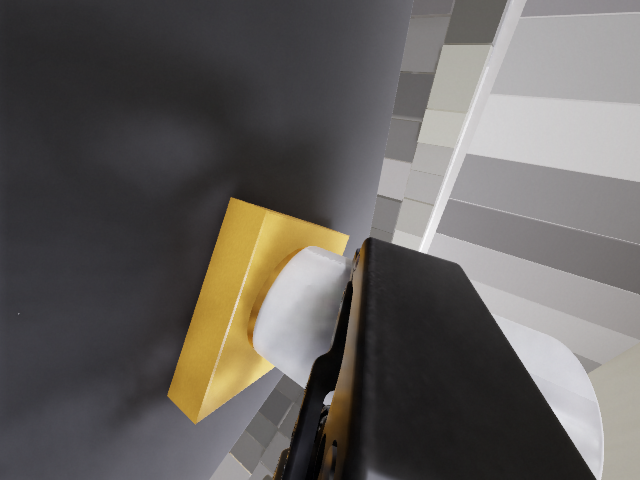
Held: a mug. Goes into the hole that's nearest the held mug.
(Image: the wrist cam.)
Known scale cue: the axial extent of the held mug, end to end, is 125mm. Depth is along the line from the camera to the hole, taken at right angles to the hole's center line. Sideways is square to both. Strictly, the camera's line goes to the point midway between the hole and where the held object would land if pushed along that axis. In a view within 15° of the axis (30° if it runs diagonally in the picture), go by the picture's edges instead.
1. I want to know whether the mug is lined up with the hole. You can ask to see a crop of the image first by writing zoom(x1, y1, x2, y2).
zoom(90, 170, 350, 430)
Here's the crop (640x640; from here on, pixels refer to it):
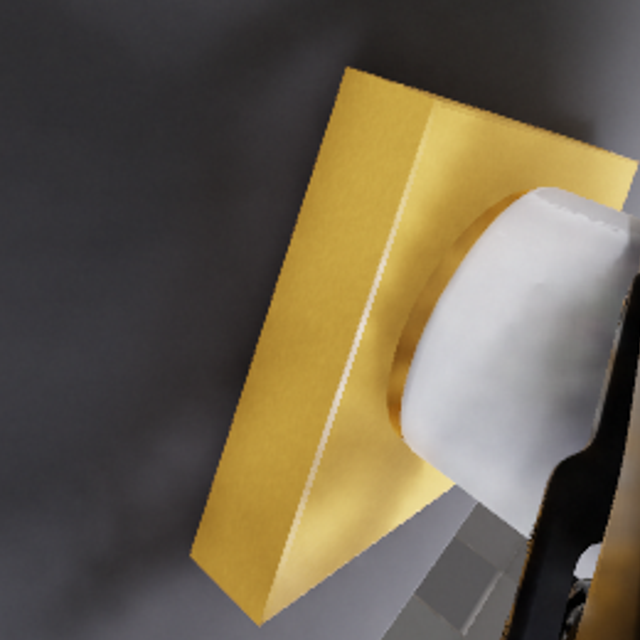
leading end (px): (491, 310)
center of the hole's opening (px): (490, 314)
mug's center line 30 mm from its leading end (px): (597, 367)
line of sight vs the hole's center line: 65 degrees
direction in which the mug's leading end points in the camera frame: [-0.88, -0.38, 0.29]
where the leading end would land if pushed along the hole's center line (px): (471, 299)
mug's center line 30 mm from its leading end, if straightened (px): (595, 366)
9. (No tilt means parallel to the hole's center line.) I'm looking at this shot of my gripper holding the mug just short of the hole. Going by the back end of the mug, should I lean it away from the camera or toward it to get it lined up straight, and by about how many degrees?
Toward the camera, 7°
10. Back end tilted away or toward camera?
away
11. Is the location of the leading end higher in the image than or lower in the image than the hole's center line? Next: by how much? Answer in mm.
higher, 0.9 mm
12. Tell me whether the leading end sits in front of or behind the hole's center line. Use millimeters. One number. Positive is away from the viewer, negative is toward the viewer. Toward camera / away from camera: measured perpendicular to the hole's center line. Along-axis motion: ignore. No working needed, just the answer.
-14.4
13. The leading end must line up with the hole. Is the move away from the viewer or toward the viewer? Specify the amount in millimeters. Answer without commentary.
away, 14.4 mm
